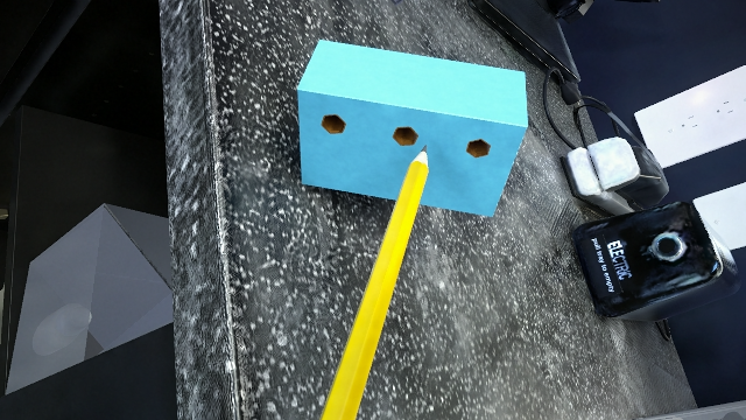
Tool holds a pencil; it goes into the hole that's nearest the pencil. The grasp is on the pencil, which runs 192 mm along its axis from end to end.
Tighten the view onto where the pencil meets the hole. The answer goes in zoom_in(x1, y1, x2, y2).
zoom_in(370, 80, 500, 210)
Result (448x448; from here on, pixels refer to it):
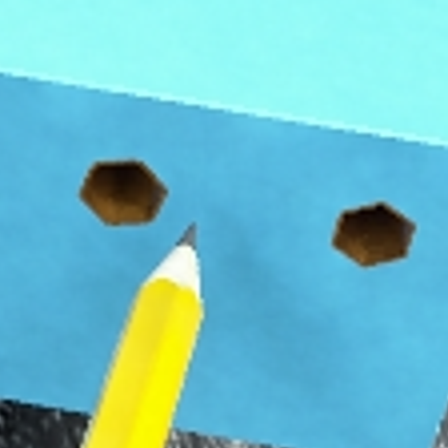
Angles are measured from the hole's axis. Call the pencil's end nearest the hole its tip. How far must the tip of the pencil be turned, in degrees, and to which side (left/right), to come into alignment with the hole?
6 degrees, left
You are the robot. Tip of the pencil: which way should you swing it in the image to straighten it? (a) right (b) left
b
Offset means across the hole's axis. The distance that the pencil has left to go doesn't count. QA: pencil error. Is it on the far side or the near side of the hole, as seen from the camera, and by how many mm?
Near side, 2.7 mm
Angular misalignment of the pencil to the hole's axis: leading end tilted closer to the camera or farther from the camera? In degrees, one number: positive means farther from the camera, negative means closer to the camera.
7
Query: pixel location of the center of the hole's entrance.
[122, 193]
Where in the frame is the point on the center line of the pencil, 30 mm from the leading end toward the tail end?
[136, 403]
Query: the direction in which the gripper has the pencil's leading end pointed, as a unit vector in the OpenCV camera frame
[0.25, -0.63, 0.74]
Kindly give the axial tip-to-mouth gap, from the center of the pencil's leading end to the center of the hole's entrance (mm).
6.5 mm
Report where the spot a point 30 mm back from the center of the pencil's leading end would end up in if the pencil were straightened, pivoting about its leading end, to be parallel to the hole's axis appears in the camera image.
[162, 438]
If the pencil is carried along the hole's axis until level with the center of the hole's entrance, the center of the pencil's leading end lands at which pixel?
[199, 185]
